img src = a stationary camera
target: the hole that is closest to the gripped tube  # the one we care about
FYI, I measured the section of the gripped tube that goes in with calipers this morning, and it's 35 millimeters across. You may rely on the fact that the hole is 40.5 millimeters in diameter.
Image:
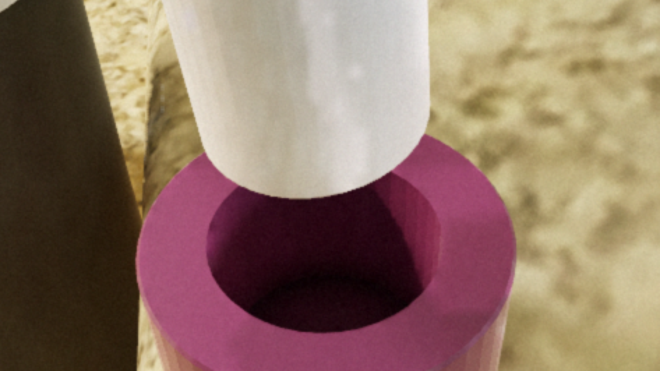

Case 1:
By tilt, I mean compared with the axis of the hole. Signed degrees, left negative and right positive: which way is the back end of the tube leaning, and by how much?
-5°
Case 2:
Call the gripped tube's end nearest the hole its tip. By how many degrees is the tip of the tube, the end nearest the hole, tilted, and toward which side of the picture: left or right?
5° to the right
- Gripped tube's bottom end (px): x=314, y=120
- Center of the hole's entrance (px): x=323, y=238
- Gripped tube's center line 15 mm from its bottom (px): x=301, y=40
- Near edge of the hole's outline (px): x=328, y=333
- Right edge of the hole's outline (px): x=442, y=230
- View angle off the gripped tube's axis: 48°
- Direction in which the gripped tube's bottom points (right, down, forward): [0.16, 0.62, 0.77]
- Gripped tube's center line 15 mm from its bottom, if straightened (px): x=309, y=38
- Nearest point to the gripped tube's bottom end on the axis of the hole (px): x=316, y=123
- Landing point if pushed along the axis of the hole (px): x=321, y=235
